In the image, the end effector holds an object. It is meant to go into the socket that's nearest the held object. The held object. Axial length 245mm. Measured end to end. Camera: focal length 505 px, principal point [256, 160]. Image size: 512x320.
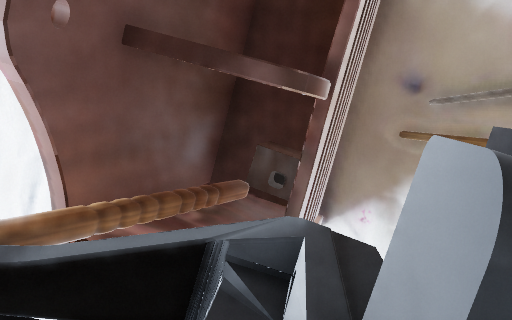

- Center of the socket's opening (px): [276, 179]
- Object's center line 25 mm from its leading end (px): [215, 194]
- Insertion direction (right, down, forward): [0.24, -0.09, 0.97]
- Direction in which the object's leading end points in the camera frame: [0.38, -0.03, 0.93]
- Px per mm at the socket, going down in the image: 2.0

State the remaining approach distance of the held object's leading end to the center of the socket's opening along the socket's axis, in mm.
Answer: Hard to tell when looking along the axis: roughly 20 to 46 mm. A look from the side would help.
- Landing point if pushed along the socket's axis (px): [259, 179]

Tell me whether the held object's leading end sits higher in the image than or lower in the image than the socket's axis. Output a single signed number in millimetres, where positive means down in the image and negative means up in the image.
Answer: 0

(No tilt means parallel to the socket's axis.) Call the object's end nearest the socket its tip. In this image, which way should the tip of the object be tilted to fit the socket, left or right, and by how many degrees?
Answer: Left, 8 degrees

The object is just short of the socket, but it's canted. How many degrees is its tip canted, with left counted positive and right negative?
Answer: -8°

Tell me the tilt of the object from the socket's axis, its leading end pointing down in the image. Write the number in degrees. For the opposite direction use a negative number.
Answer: 3
